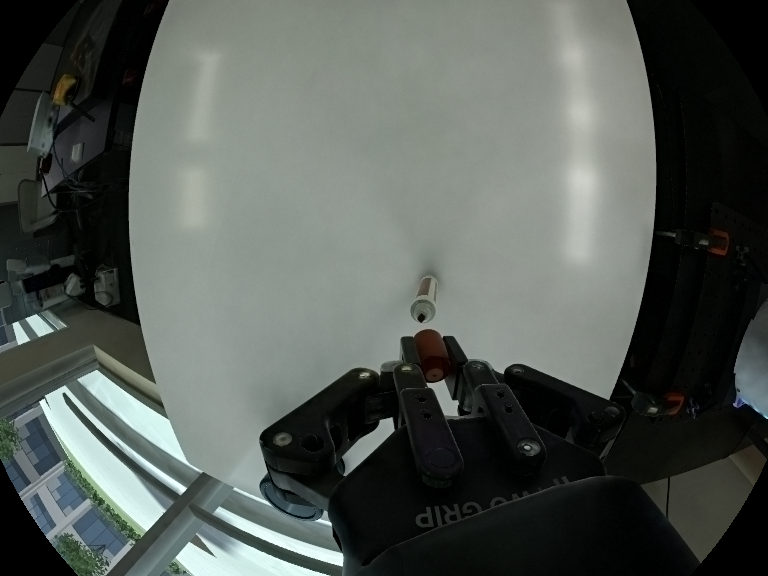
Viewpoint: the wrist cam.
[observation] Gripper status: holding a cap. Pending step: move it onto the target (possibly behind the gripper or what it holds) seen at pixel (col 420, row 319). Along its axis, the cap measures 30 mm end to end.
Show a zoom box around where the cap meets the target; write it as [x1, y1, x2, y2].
[380, 310, 480, 410]
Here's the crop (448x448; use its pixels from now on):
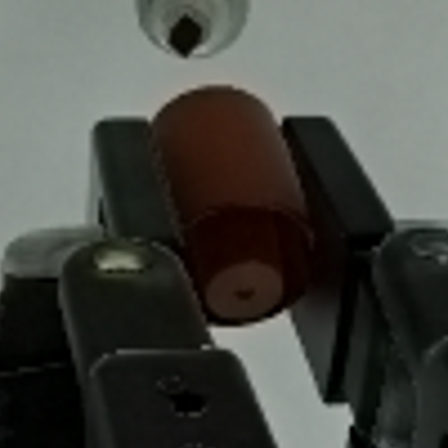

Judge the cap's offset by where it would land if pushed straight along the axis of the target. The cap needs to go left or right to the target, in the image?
Left

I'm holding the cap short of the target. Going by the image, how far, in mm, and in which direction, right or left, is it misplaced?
6.3 mm, right

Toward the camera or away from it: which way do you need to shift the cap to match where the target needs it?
Toward

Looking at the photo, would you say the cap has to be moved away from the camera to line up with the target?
No

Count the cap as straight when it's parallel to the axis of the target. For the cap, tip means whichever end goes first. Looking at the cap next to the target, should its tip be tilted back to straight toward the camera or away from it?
Its tip should be tilted back away from the camera.

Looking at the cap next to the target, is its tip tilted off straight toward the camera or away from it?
Its tip is tilted off toward the camera.
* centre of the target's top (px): (183, 43)
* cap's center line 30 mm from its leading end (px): (244, 290)
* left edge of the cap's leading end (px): (143, 138)
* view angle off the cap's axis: 35.6°
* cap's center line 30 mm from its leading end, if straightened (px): (194, 249)
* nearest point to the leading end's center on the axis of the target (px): (172, 87)
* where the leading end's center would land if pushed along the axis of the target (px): (218, 93)
